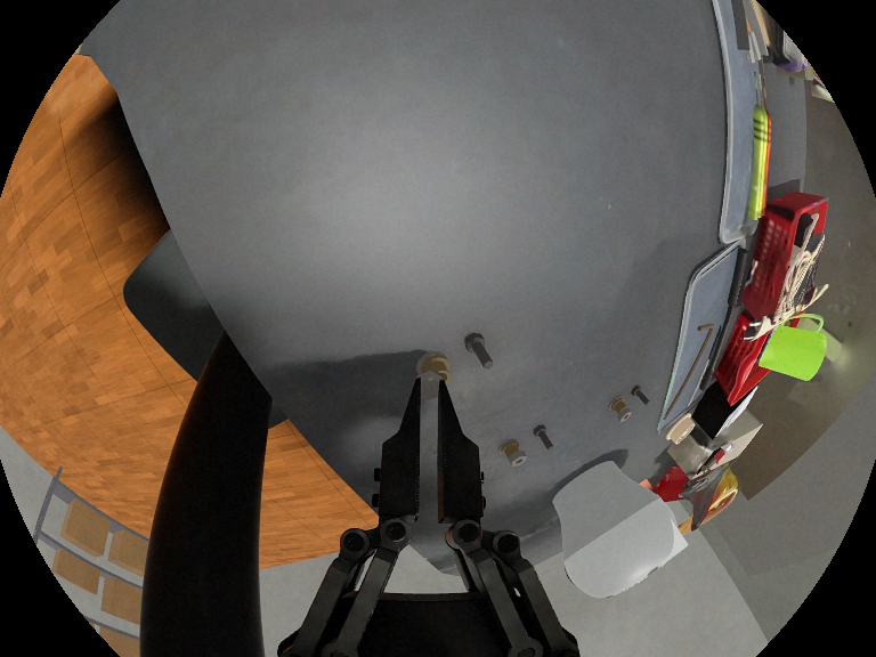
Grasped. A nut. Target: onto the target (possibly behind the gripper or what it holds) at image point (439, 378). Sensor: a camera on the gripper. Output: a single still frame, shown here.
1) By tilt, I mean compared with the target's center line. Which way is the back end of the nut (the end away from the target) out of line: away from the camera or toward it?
Toward it

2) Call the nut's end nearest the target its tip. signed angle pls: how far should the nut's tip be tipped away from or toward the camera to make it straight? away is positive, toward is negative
-8°

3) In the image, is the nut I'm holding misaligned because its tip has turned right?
Yes

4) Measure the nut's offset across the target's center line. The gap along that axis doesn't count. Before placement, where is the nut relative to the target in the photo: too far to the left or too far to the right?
It's too far to the left.

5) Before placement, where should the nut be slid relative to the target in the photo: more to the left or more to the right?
It should be slid more to the right.

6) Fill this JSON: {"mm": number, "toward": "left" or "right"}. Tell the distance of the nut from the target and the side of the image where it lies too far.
{"mm": 5.1, "toward": "left"}

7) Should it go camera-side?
No.

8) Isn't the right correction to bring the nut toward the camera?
No

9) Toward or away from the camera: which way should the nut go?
Away from the camera
